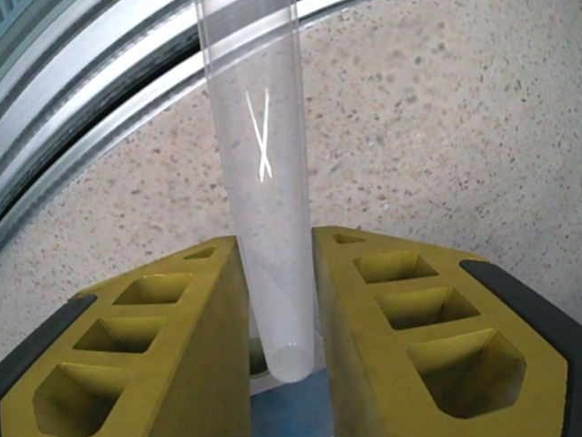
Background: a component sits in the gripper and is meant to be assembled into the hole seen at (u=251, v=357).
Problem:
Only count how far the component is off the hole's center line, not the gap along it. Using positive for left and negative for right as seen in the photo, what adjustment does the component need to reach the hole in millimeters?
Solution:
+12.4 mm

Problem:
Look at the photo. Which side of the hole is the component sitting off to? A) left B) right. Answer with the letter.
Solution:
B

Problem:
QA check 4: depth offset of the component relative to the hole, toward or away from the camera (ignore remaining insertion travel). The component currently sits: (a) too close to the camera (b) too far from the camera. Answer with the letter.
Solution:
a

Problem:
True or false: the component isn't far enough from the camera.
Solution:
True

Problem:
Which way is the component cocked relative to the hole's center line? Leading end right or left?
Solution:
Right

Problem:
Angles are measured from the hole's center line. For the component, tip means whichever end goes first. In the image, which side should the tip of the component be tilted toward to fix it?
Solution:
Left

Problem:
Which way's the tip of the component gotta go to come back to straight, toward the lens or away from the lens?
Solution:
Toward

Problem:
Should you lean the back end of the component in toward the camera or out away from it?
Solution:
away
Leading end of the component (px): (290, 362)
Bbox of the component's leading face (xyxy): [267, 343, 313, 383]
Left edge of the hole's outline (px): (226, 360)
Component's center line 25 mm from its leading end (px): (284, 314)
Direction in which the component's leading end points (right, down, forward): [0.08, 0.79, 0.61]
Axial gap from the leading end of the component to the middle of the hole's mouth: 5.0 mm
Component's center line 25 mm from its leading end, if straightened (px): (283, 297)
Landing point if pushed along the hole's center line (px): (292, 373)
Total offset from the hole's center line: 16.4 mm
